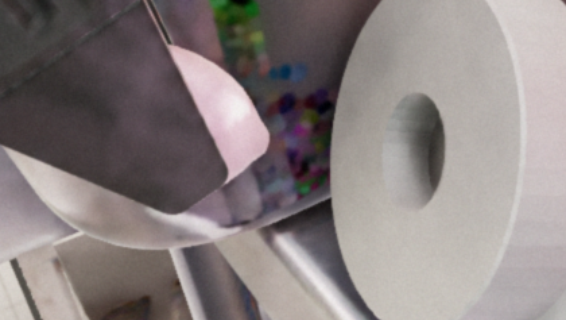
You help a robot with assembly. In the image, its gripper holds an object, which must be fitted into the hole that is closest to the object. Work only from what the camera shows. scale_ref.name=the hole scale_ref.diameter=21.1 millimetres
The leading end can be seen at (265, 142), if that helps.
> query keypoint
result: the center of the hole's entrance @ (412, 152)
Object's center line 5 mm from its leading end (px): (238, 136)
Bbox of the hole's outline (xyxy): [382, 92, 444, 212]
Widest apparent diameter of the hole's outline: 121 px
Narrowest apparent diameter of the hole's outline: 62 px
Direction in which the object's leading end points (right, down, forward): [0.82, 0.13, 0.56]
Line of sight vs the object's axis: 63°
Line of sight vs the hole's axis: 59°
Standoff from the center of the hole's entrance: 27.8 mm
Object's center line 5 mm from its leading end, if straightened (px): (237, 140)
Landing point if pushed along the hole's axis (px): (411, 152)

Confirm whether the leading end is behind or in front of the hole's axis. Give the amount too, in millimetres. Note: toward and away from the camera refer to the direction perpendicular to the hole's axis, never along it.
0.4 mm behind

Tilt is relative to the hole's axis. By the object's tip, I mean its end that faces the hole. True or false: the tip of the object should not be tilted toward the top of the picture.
False

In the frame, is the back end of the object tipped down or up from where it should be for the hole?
up

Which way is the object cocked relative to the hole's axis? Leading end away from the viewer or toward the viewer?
Away

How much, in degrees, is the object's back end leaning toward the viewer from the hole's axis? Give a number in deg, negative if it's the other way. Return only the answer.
3
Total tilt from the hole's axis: 7°
